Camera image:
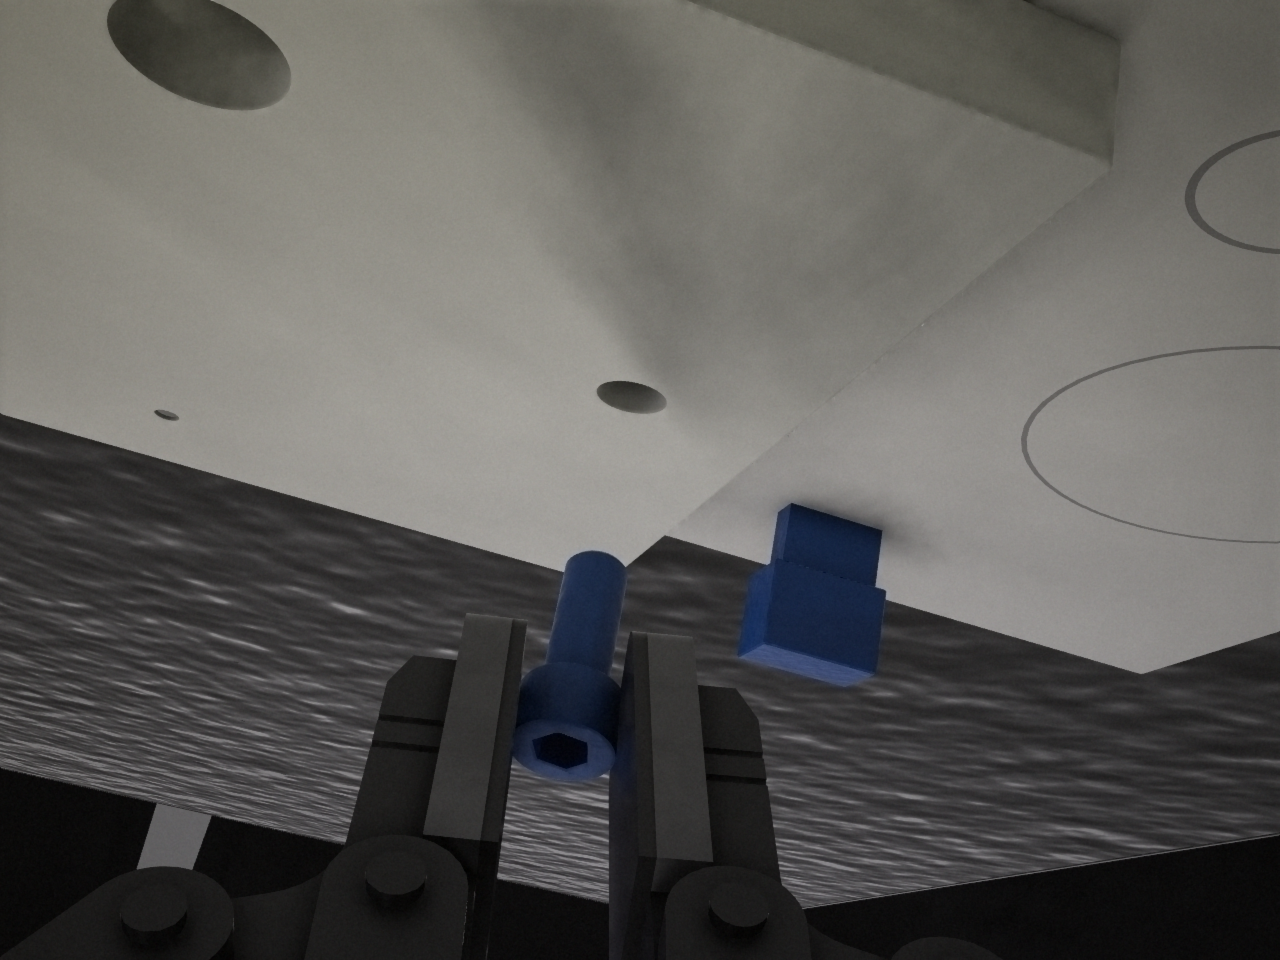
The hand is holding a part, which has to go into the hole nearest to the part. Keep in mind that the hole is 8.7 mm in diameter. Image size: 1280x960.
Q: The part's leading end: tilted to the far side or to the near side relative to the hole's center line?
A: far side
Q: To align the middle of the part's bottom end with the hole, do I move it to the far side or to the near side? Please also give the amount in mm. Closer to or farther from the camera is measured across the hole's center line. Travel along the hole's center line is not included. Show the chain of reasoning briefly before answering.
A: Leading end at (597, 569), hole at (631, 398)
Gap along the axis ≈ 22.8 mm
Pushed straight in, it lands at (630, 404)
Its miss has a component of 5.6 px to the far side
Scale that way ≈ 3.29 px/mm
Offset = 5.6 / 3.29 = 1.7 mm
Final answer: near side, 1.7 mm
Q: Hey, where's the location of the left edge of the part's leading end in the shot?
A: (566, 563)
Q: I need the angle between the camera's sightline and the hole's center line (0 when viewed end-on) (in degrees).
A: 65 degrees
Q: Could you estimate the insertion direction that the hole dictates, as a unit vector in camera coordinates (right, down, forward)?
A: [0.18, -0.91, 0.37]
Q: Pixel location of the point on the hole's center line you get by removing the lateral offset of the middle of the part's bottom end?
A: (598, 564)
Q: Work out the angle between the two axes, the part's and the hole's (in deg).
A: 21 degrees
